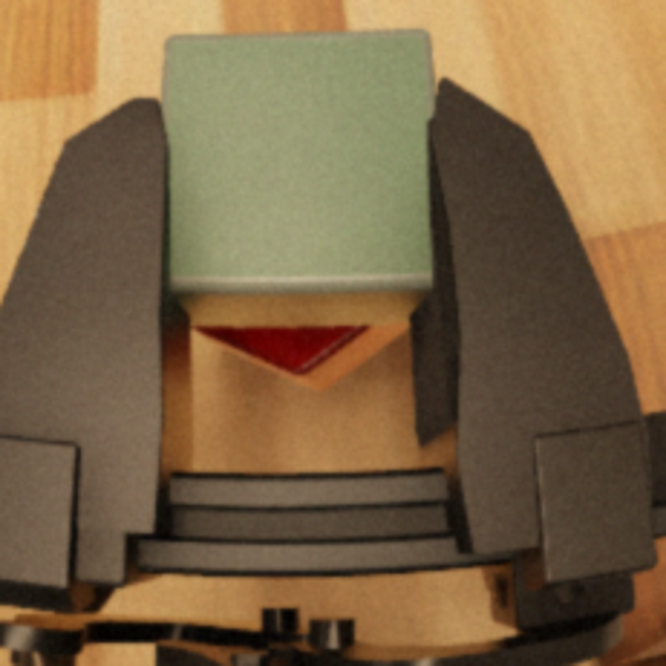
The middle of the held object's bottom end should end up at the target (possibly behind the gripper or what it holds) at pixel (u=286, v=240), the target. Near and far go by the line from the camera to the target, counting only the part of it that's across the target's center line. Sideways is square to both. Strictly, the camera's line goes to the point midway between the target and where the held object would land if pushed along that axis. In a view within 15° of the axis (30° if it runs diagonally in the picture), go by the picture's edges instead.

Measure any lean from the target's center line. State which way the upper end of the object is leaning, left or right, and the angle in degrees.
Right, 4 degrees
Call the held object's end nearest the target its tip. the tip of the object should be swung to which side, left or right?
right
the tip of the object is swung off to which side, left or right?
left
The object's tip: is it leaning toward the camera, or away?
away
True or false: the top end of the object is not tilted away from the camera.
True
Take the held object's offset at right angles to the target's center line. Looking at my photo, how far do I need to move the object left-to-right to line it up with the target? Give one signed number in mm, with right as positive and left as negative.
-3 mm
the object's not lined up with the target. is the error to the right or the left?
to the right
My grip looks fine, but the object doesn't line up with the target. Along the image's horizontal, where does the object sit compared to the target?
To the right of it.
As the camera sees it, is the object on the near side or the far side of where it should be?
the near side
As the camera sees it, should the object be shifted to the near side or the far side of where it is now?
the far side
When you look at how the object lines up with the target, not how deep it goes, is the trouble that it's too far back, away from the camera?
No
